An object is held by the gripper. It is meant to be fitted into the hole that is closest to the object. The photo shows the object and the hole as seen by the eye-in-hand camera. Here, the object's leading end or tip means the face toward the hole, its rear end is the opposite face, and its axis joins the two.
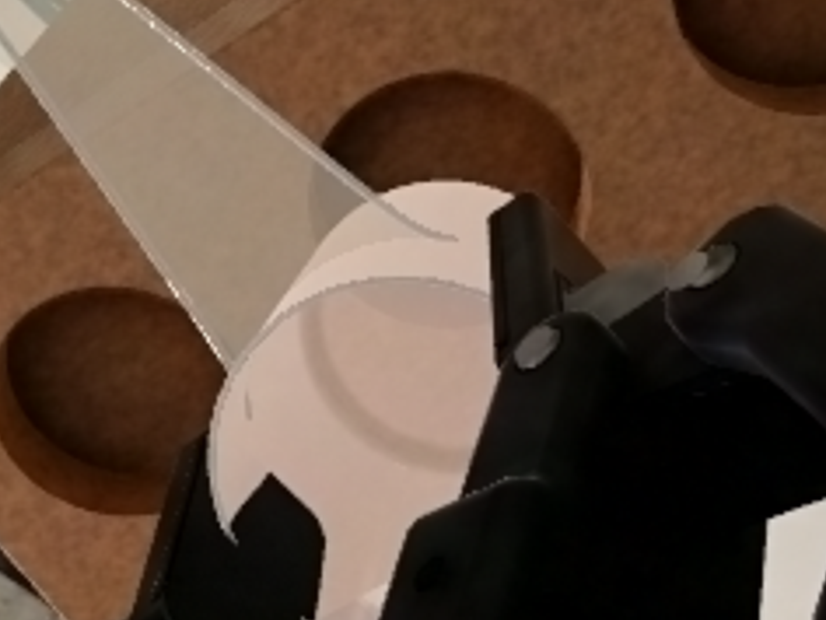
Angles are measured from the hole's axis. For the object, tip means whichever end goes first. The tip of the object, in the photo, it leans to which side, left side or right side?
right
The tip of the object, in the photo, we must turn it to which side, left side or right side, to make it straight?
left
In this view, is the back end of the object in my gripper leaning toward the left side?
Yes
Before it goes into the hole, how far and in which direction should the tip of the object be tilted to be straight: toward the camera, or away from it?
8° toward the camera
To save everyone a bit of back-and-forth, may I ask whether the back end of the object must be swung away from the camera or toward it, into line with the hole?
Away
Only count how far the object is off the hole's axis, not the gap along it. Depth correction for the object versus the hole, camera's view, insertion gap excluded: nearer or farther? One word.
nearer
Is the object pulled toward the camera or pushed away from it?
pushed
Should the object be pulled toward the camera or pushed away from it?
pulled
